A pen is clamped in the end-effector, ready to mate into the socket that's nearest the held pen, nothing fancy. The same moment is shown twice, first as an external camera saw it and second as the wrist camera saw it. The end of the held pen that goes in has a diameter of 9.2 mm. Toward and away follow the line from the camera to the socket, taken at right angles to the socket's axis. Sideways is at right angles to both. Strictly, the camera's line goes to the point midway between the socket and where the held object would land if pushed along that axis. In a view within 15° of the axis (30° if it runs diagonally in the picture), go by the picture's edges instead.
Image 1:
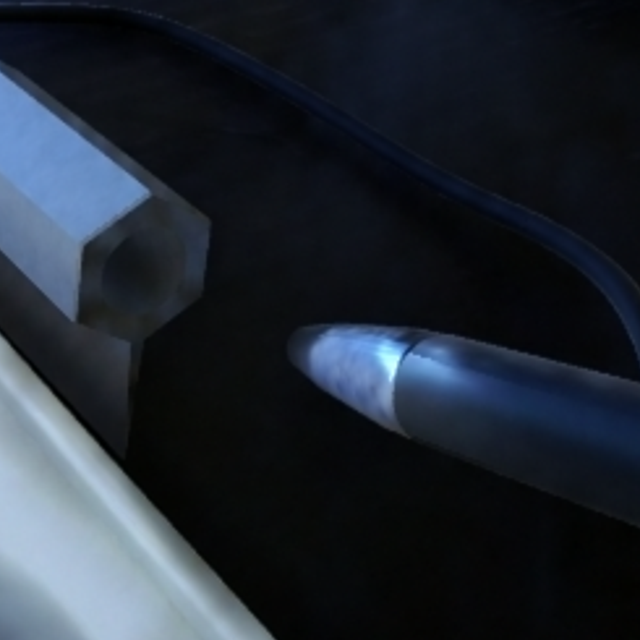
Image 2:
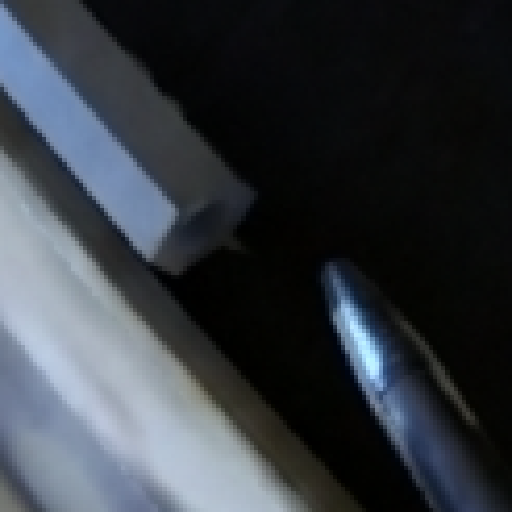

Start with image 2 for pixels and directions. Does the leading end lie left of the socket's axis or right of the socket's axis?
right
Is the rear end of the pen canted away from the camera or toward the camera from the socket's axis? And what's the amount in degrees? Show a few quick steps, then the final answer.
If it were straight, the pen would be seen about 71° from end-on
It's seen about 51° from end-on
Its rear end leans 71 - 51 = 20° toward the camera, so its leading end points away from the camera
Final answer: 20° toward
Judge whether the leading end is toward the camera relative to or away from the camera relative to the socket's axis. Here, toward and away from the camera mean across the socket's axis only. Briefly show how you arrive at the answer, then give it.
Image 2: leading end at (336, 270), socket at (204, 227)
Image 1: leading end at (305, 347), socket at (144, 272)
Let g be the gap along the axis, d the offset away from image 2's camera, and s the offset to the right in image 2
s ≈ 8.5 mm
In image 2 it looks 14.8 mm out along the axis: 0.91 g + 0.41 d - 0.01 s = 14.8
In image 1 it looks -4.6 mm across the axis (down is positive): 0.79 d - 0.61 s = -4.6
Solving: g = 16.0 mm, d = 0.7 mm
Final answer: away
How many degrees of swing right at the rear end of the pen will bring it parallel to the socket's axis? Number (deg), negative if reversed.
9
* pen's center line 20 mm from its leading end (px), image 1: (426, 386)
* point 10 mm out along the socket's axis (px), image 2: (253, 282)
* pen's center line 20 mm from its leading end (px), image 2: (407, 386)
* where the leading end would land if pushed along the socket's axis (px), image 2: (256, 183)
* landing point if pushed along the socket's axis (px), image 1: (213, 271)
